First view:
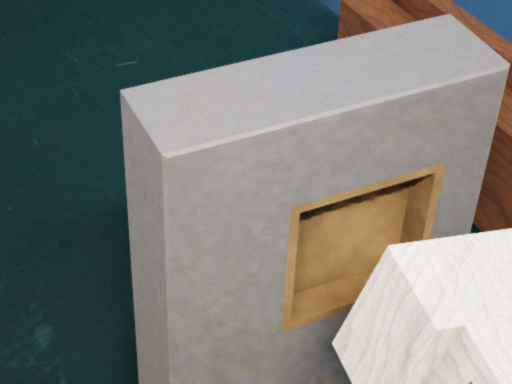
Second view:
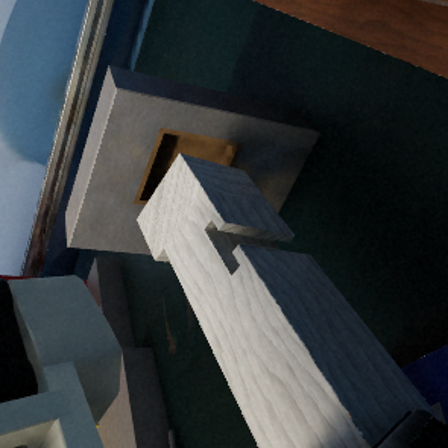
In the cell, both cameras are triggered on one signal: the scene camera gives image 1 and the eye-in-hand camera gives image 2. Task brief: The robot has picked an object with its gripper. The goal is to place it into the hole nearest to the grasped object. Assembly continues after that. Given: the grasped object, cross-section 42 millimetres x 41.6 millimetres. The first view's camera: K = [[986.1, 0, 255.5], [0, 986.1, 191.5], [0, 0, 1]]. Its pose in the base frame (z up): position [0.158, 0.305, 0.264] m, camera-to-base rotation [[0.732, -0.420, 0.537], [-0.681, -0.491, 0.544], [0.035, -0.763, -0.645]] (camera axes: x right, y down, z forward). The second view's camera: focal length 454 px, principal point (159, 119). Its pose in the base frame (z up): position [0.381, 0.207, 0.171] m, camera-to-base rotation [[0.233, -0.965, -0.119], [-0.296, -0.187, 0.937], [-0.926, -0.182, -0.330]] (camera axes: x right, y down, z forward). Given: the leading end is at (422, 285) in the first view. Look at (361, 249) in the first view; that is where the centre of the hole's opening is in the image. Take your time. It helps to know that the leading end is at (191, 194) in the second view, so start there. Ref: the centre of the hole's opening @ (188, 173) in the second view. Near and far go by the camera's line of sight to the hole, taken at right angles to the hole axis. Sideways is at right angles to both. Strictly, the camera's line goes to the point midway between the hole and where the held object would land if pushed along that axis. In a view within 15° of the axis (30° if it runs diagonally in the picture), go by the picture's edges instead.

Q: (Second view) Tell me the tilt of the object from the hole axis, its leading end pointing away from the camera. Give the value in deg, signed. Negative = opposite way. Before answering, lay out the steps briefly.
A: Leading end at (191, 194)
50 mm back along its center line: (240, 275)
If it were straight, that would be at (225, 270)
The difference has a component of 12.9 px away from the camera
At about 1.65 px/mm, that's 12.9 / 1.65 = 7.8 mm
Its rear end leans asin(7.8 / 50) = 9° that way, so its leading end points towards the camera
=> -9

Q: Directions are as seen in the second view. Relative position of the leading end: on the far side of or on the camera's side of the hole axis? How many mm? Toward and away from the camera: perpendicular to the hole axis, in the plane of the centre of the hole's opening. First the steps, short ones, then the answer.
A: The second view: leading end at (191, 194), hole at (188, 173)
The first view: leading end at (422, 285), hole at (361, 249)
Let g be the gap along the axis, d the offset away from the second view's camera, and s the offset to the right in the second view
s ≈ -3.3 mm
In the second view it looks 9.8 mm out along the axis: 0.62 g + 0.78 d + 0.01 s = 9.8
In the first view it looks 6.9 mm across the axis (right is positive): -0.99 d + 0.14 s = 6.9
Solving: g = 25.2 mm, d = -7.4 mm
=> Camera's side, 7.4 mm

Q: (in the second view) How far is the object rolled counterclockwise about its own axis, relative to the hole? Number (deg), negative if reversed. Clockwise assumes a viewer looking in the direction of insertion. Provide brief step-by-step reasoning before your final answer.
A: Across its leading end, its midline runs from (170, 224) to (213, 161)
Matched to the hole, that would run from (176, 225) to (206, 160)
So it's rolled about 11° clockwise
=> -11

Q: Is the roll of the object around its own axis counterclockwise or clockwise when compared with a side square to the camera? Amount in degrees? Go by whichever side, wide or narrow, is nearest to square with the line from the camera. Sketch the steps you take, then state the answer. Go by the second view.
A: Across its leading end, its midline runs from (170, 224) to (213, 161)
Square to the camera, that would run from (155, 216) to (227, 172)
So it's rolled about 34° counterclockwise
=> Counterclockwise, 34°

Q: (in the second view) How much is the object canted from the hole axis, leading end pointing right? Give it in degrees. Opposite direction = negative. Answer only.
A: -5

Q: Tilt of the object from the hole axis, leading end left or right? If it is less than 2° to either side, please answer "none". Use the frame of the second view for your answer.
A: Left
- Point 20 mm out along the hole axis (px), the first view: (398, 295)
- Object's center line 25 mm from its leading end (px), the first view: (468, 363)
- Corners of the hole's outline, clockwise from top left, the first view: (299, 213), (435, 172), (414, 281), (290, 323)
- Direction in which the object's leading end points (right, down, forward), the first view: [-0.37, -0.73, 0.58]
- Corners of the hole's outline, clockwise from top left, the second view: (164, 133), (237, 146), (209, 209), (139, 200)
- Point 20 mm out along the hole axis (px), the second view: (199, 195)
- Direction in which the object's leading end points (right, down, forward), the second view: [-0.35, -0.54, 0.77]
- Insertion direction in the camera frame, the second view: [-0.21, -0.46, 0.86]
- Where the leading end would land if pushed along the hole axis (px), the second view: (178, 166)
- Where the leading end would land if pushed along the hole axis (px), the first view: (374, 228)

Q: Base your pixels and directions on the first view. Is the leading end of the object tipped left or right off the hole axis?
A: Right

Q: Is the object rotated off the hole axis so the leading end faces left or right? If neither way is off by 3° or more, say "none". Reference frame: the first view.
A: Right
